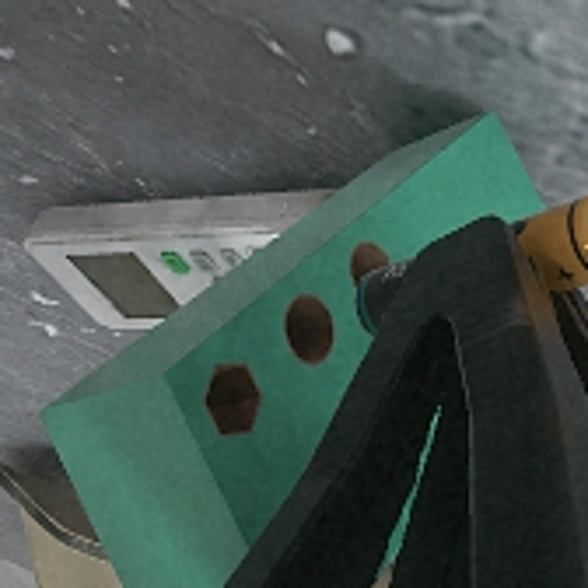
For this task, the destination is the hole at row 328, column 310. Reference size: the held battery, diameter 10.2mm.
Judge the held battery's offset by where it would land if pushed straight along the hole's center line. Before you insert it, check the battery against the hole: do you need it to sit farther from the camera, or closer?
Farther
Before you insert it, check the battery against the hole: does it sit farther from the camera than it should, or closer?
Closer
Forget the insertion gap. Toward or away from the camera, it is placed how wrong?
Too much toward the camera
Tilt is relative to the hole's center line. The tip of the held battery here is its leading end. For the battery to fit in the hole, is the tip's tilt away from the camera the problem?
Yes
